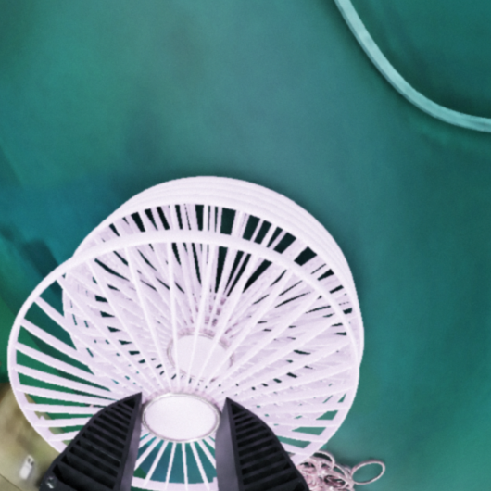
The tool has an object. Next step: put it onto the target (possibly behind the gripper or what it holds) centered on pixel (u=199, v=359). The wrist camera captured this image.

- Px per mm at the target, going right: 2.3
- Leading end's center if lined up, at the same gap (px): (187, 395)
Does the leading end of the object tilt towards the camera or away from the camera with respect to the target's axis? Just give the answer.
Away
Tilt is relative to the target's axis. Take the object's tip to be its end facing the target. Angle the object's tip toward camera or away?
toward
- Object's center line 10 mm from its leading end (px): (180, 416)
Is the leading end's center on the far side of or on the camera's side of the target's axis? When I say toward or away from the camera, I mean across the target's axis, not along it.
Far side
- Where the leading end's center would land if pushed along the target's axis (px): (194, 361)
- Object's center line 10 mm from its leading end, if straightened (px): (174, 417)
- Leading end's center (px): (181, 397)
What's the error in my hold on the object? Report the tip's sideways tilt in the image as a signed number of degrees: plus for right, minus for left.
-12°
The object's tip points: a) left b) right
a
